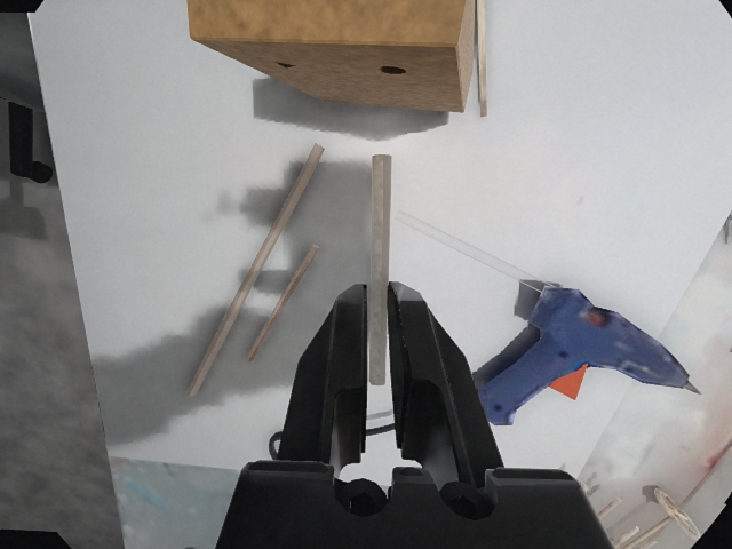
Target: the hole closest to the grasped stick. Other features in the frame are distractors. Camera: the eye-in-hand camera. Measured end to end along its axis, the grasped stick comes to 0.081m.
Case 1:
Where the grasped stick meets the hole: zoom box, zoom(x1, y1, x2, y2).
zoom(260, 30, 520, 290)
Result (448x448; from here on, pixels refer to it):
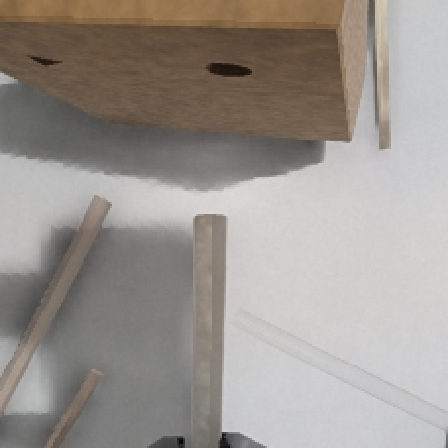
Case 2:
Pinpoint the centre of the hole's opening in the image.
(228, 70)
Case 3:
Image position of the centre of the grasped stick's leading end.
(210, 217)
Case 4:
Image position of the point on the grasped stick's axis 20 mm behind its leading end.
(207, 323)
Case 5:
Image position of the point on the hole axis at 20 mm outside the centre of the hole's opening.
(212, 195)
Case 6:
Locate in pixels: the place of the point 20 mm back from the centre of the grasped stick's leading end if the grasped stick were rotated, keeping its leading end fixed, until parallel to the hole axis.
(197, 321)
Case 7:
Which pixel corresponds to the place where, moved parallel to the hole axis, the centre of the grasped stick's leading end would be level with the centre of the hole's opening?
(228, 72)
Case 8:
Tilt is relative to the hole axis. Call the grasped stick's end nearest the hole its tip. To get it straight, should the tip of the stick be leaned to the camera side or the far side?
Lean it 11° to the camera side.
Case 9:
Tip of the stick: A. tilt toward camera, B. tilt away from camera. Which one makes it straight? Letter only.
A
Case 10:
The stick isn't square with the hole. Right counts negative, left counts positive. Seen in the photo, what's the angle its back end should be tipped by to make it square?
6°
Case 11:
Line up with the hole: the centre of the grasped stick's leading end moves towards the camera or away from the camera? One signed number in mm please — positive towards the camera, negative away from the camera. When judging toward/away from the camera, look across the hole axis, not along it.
1.6
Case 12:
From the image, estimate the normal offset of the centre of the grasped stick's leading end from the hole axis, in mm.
1.6
